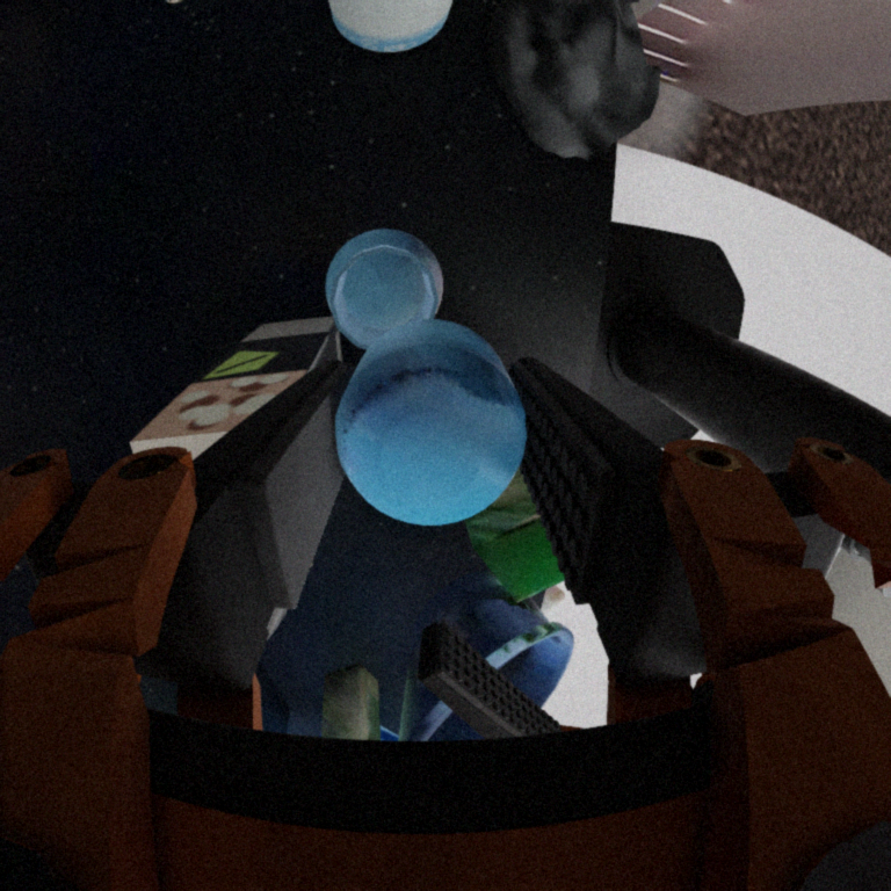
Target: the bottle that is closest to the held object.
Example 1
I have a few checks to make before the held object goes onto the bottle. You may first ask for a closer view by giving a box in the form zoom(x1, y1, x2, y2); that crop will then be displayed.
zoom(200, 140, 600, 540)
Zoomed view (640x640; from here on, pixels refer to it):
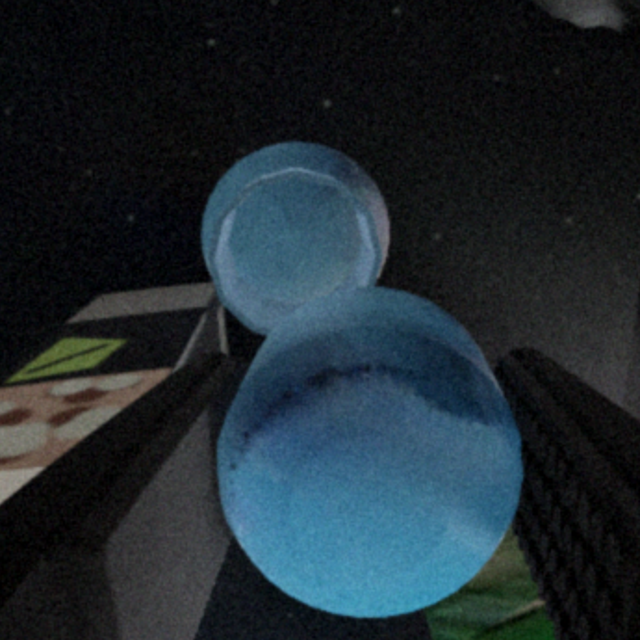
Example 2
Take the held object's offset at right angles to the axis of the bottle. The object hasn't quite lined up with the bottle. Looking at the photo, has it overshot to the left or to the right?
It has overshot to the right.
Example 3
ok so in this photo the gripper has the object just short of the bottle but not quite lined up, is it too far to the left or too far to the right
too far to the right
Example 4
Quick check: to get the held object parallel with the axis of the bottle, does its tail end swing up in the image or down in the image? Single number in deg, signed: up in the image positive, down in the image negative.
0
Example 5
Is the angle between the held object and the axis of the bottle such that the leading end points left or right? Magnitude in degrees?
right, 5°
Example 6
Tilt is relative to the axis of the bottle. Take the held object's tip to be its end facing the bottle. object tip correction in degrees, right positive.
-5
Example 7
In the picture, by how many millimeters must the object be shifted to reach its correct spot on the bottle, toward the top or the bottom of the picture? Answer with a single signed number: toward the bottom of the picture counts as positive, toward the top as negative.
-19.3 mm
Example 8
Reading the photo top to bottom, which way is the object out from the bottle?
Toward the bottom
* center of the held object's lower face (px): [369, 411]
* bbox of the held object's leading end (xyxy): [244, 286, 493, 521]
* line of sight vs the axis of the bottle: 8°
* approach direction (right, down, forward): [-0.13, -0.44, 0.89]
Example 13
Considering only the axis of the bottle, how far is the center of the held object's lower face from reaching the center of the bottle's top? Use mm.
Can't tell exactly when looking along the axis: probably 31 to 45 mm. A look from the side would settle it.
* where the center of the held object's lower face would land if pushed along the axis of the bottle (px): [353, 353]
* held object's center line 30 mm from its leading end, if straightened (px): [394, 501]
